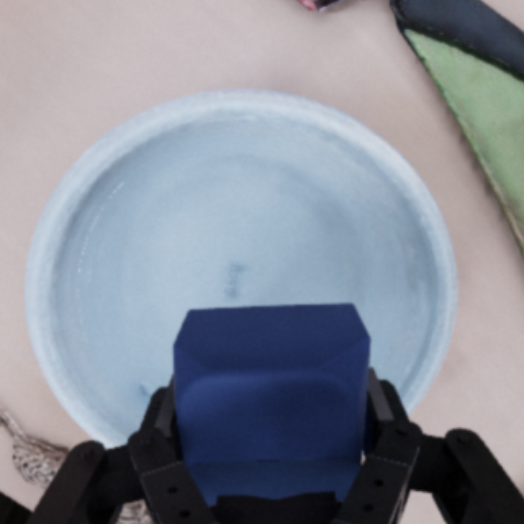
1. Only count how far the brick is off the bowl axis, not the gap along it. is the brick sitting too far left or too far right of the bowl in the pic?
too far right
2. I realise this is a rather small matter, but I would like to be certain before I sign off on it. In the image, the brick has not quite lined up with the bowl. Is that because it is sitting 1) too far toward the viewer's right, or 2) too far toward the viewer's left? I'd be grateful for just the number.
1
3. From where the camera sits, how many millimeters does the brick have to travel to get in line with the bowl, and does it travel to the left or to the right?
13.7 mm, to the left
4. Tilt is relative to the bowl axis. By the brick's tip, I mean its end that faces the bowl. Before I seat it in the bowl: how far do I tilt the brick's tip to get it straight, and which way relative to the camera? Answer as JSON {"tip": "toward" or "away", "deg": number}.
{"tip": "toward", "deg": 3}
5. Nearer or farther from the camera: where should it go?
farther
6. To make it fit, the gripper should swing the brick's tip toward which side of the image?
Left
